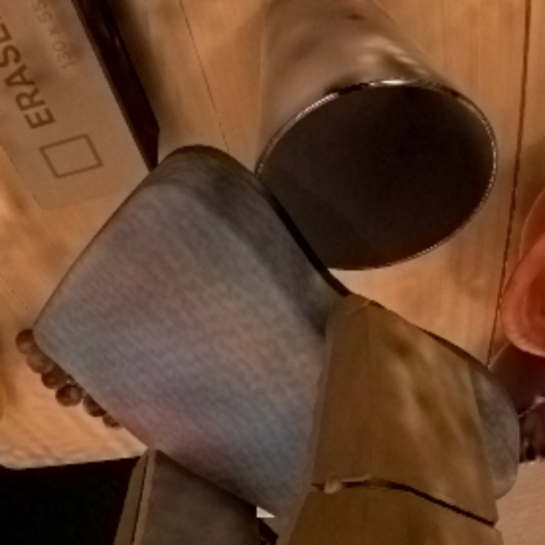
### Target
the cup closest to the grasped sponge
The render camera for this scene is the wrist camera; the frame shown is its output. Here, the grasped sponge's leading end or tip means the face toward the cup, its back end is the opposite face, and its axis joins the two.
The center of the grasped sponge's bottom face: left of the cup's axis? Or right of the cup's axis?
left
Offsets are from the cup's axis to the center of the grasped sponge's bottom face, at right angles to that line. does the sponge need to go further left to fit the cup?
no
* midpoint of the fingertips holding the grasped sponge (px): [282, 390]
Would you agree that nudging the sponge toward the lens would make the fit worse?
No
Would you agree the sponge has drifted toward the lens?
No
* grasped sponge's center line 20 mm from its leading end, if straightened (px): [302, 435]
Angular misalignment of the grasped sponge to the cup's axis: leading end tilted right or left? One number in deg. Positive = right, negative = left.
15
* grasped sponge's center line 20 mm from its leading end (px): [274, 422]
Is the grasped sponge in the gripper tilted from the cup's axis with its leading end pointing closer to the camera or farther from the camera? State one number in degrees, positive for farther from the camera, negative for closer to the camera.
19
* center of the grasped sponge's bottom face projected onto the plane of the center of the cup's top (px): [271, 223]
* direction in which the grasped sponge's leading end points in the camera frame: [0.24, -0.53, 0.81]
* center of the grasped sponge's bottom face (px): [291, 364]
